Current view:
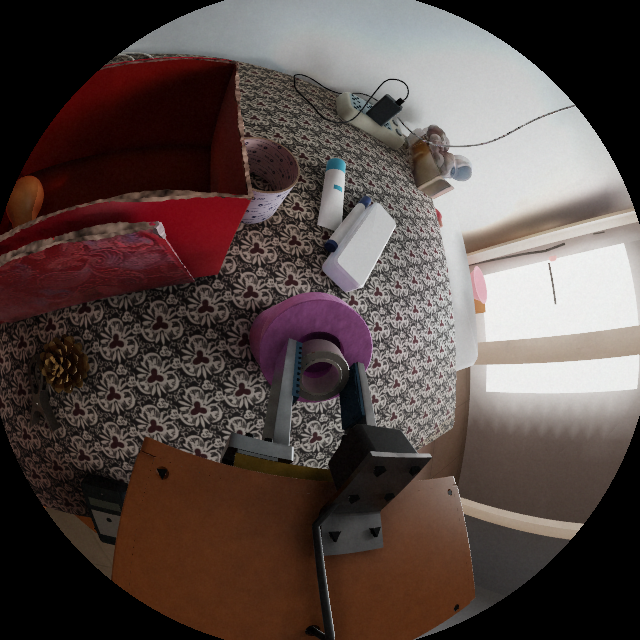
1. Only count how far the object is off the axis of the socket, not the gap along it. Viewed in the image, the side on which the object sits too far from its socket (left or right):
Left
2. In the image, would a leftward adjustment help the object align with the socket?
No
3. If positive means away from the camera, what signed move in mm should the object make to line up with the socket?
-2.3 mm
